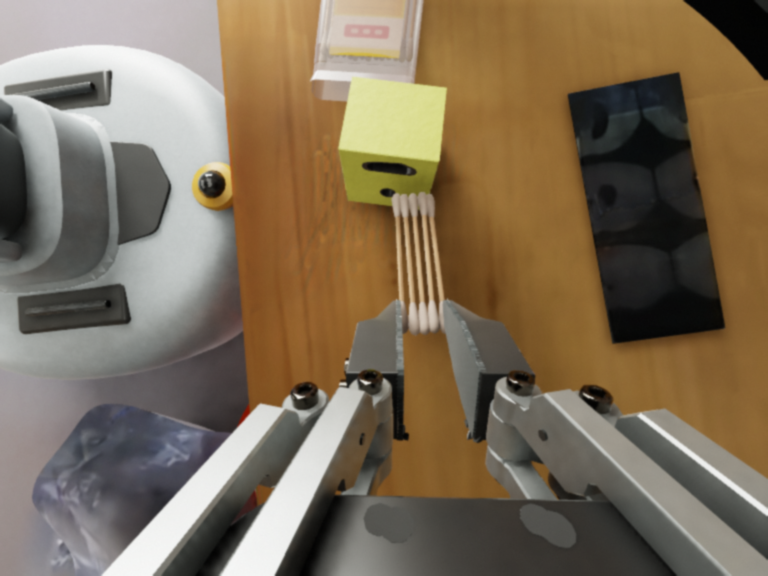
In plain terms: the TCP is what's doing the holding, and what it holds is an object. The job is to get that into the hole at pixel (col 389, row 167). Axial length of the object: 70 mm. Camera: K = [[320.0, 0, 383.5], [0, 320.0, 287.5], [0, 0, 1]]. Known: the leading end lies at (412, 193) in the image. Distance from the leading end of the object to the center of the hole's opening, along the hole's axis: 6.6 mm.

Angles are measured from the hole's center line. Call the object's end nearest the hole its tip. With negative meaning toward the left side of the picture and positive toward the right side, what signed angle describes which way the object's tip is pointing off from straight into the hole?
-9°

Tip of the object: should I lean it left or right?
Right.

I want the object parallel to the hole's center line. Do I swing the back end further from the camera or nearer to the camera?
further

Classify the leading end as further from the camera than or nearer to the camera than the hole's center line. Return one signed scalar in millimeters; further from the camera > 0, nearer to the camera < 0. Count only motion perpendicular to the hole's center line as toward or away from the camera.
8.3

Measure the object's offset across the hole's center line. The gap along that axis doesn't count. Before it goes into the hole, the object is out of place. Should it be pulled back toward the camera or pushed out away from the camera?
Pulled back

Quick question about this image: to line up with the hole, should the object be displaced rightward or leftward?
It should be displaced leftward.
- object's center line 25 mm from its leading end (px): (416, 237)
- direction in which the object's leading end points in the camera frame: [-0.03, -0.92, 0.39]
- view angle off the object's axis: 51°
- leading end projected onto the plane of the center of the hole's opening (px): (413, 181)
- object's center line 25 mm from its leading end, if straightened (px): (406, 241)
